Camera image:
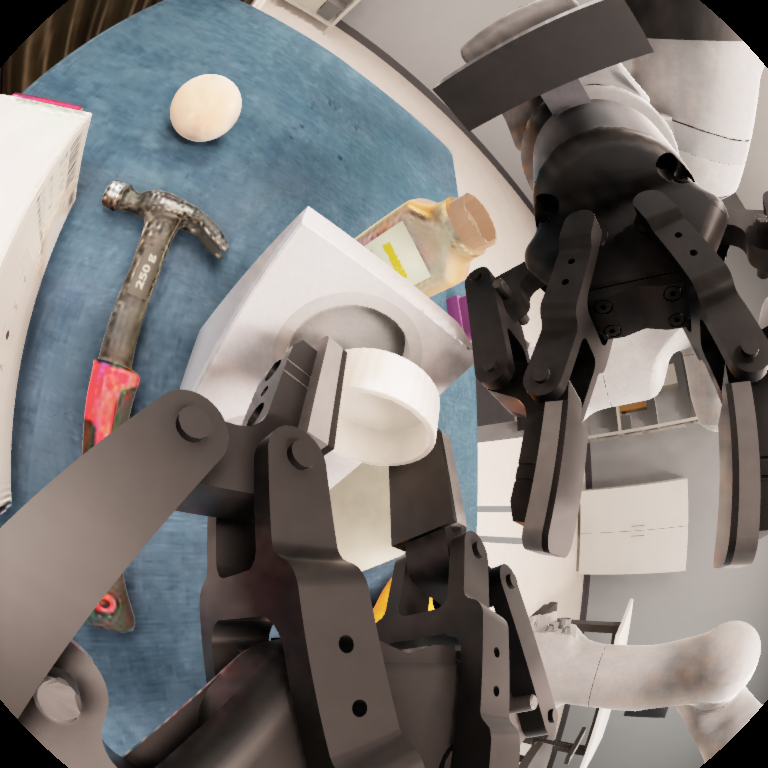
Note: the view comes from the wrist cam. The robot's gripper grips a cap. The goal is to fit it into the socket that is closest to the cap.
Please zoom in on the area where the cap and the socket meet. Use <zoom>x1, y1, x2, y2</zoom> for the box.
<zoom>200, 230, 490, 520</zoom>
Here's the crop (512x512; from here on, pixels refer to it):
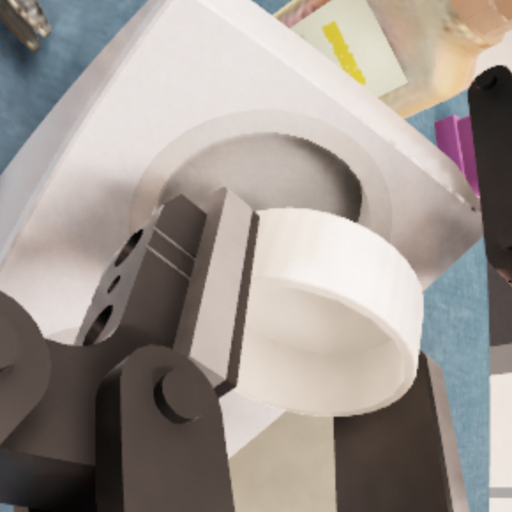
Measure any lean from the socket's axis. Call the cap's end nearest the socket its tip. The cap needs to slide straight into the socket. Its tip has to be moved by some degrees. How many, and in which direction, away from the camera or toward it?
9.2 degrees, away from the camera.
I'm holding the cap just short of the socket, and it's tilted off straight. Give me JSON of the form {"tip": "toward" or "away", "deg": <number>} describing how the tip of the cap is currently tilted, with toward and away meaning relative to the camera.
{"tip": "toward", "deg": 9.2}
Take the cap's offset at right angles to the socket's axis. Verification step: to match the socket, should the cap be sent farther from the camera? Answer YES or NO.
NO
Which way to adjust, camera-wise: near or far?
Near.
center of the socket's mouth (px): [262, 233]
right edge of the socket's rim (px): [371, 217]
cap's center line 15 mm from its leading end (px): [294, 355]
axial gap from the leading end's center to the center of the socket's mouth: 1.67 cm
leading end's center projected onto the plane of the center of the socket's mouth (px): [302, 234]
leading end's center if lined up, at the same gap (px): [267, 286]
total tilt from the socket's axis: 22.1 degrees
